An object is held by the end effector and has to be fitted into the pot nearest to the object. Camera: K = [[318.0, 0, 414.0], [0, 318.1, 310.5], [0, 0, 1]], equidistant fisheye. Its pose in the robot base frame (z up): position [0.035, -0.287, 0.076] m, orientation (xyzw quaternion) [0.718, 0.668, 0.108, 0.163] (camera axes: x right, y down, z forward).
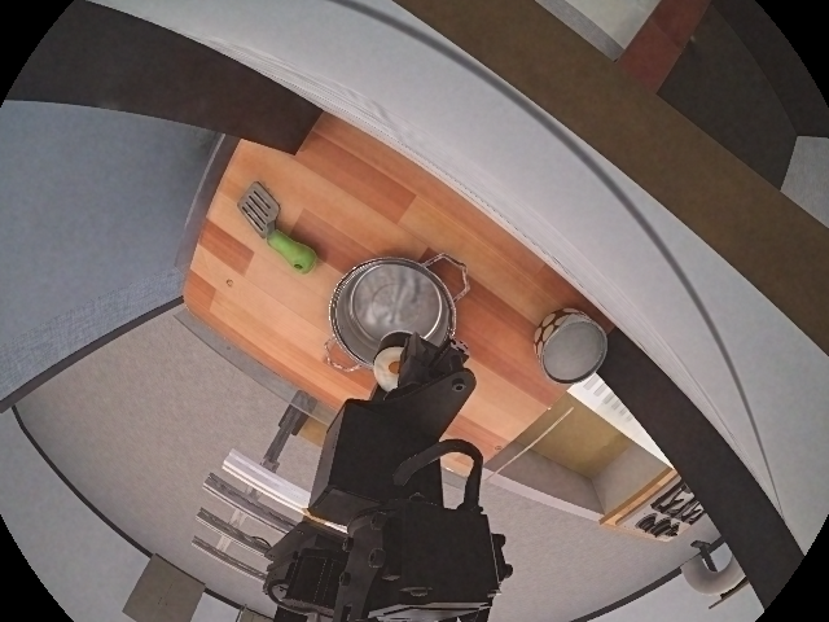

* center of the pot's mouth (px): [391, 321]
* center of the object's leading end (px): [406, 353]
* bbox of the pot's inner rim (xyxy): [330, 259, 454, 373]
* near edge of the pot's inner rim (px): [405, 260]
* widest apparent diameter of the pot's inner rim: 125 px
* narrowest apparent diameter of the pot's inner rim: 113 px
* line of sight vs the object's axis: 31 degrees
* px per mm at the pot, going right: 1.3
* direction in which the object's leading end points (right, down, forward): [0.07, -0.39, 0.92]
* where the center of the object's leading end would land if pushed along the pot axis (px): [411, 328]
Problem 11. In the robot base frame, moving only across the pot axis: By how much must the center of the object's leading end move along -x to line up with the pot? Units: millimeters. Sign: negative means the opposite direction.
+7.1
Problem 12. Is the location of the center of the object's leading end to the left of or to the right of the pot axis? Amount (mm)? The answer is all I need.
right, 16.1 mm
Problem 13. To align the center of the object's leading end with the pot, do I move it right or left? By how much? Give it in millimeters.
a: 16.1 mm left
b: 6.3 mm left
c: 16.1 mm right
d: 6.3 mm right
a
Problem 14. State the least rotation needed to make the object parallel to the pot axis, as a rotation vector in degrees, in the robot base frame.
[0, -1, 0]
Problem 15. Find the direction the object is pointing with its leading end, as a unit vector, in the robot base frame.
[-0.01, 0.00, -1.00]
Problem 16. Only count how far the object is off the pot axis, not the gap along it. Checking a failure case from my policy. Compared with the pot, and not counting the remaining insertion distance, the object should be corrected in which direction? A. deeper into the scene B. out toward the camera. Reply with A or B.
B
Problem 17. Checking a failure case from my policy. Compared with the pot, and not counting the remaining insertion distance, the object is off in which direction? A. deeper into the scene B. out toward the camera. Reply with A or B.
A
